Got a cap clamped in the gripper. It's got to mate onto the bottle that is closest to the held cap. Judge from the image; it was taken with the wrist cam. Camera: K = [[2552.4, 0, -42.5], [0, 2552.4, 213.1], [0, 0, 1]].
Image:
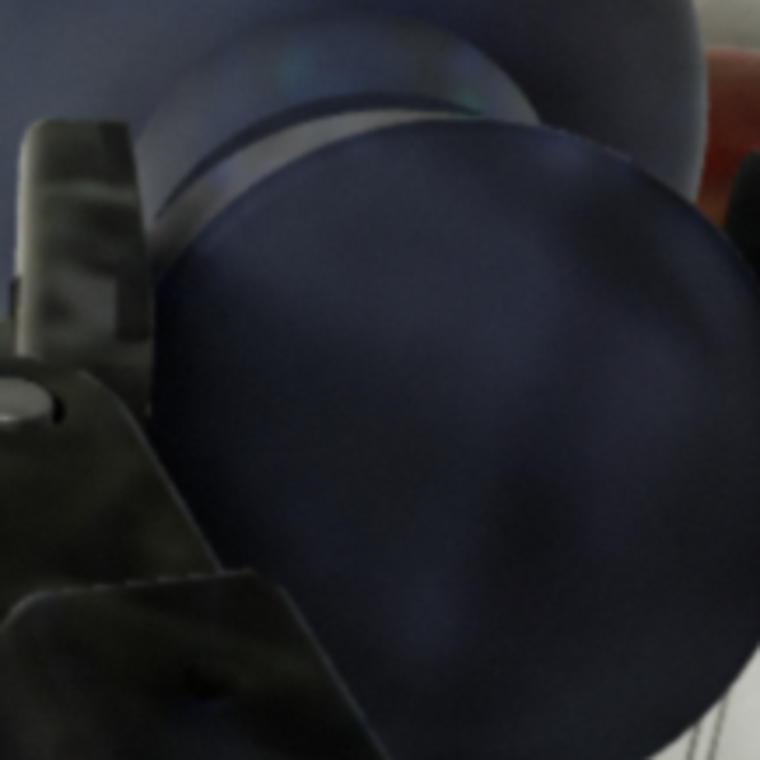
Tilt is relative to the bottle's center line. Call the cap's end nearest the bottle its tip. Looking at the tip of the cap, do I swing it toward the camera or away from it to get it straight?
Toward

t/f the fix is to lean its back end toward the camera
false

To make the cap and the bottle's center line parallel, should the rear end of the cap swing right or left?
left

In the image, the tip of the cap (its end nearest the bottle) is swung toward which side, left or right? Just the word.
left

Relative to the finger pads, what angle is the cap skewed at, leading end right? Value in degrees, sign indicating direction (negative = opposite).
-0.2

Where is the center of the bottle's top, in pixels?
[367, 319]

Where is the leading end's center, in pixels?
[386, 411]

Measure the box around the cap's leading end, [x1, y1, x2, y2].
[85, 110, 688, 709]

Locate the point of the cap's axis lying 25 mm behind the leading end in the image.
[454, 466]

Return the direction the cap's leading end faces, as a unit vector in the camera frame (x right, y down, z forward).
[0.01, -0.06, 1.00]

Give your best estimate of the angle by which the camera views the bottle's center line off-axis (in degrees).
24.5°

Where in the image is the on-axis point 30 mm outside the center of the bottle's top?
[420, 504]

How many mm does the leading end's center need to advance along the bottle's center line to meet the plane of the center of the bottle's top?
15 mm

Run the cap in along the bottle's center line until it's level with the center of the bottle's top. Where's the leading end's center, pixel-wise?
[362, 323]
